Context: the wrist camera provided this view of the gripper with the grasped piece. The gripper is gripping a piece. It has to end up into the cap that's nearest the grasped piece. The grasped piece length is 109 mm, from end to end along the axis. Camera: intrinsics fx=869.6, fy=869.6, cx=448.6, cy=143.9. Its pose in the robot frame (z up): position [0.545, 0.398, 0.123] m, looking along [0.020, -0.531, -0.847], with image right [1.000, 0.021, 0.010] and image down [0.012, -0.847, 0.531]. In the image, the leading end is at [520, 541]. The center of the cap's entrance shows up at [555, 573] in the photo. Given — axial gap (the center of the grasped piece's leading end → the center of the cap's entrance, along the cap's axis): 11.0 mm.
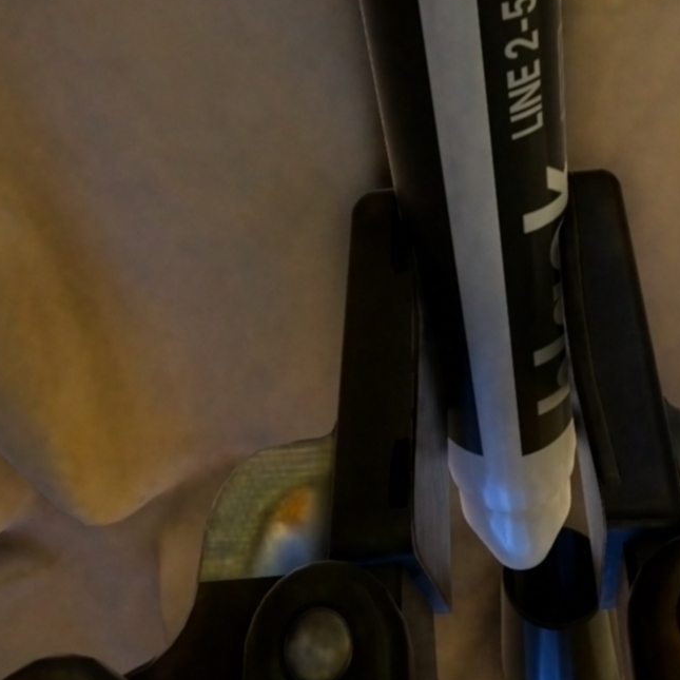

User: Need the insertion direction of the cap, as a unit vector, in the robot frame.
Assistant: [0.14, -0.99, 0.01]
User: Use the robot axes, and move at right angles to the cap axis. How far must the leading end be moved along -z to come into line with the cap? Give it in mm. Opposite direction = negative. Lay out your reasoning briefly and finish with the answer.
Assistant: Move right ≈ 4.5 mm, along [0.99, 0.14, 0.00]
Move farther from the camera ≈ 1.9 mm, along [0.00, -0.01, -1.00]
z: 4.5 × 0.0 + 1.9 × -1.0 = -1.9 mm
Final answer: 1.9
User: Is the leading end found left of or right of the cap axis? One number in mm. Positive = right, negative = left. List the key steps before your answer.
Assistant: Leading end at [520, 541], cap at [555, 573]
Gap along the axis ≈ 11.0 mm
Pushed straight in, it lands at [526, 588]
Its miss has a component of 30.8 px left
Scale that way ≈ 6.9 px/mm
Offset = 30.8 / 6.9 = 4.5 mm
Final answer: -4.5
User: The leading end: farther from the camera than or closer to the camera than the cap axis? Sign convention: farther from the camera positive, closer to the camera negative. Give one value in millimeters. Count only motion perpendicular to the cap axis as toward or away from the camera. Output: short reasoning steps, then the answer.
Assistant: Leading end at [520, 541], cap at [555, 573]
Gap along the axis ≈ 11.0 mm
Pushed straight in, it lands at [526, 588]
Its miss has a component of 12.8 px closer to the camera
Scale that way ≈ 6.59 px/mm
Offset = 12.8 / 6.59 = 1.9 mm
Final answer: -1.9
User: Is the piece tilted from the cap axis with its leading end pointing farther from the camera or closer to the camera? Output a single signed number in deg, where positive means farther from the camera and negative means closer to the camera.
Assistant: 1
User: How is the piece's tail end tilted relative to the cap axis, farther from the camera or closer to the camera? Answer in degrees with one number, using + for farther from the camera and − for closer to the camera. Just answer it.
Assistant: -1
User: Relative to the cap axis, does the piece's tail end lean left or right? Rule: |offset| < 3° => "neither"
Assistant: neither
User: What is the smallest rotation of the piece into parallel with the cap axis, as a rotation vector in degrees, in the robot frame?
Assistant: [-1, 0, 0]
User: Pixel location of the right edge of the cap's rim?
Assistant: [606, 569]
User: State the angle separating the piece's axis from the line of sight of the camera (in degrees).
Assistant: 33°
